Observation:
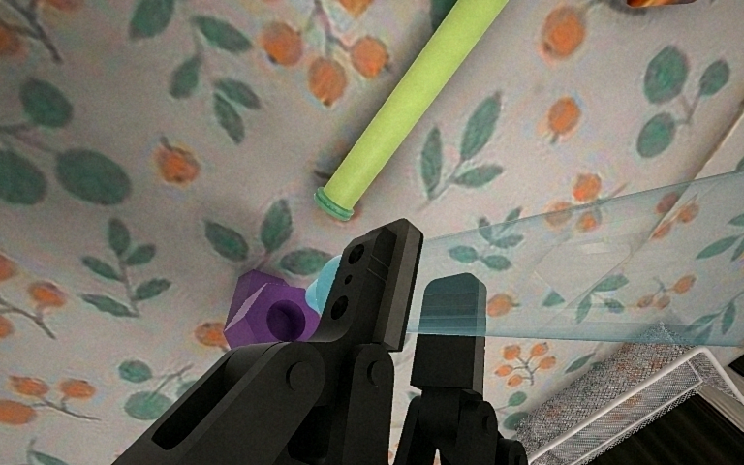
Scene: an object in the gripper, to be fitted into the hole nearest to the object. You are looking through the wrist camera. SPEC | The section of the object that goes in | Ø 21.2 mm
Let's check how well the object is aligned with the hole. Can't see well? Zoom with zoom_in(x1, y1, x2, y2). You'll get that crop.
zoom_in(210, 160, 510, 460)
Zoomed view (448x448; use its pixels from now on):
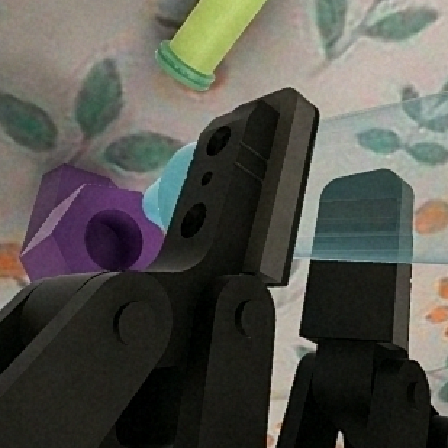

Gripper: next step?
Tilt the object's back end 14° toward the top of the picture and 8° to the far side, pivoting on its leading end. Move the object 3 mm toward the bottom of the picture and 2 mm to the far side. Then push it straight in.

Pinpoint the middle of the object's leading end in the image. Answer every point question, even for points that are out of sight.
(157, 203)

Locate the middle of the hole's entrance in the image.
(114, 239)

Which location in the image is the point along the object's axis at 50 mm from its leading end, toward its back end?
(270, 193)

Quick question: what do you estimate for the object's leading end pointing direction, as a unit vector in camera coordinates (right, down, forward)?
[-0.65, 0.19, 0.73]

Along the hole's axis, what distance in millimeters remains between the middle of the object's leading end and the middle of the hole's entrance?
35 mm

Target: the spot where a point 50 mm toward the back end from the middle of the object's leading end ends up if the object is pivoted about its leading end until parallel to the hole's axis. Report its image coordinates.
(263, 136)

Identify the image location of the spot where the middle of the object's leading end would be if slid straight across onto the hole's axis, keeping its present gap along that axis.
(166, 207)

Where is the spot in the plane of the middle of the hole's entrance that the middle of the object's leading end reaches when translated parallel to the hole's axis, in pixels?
(106, 236)
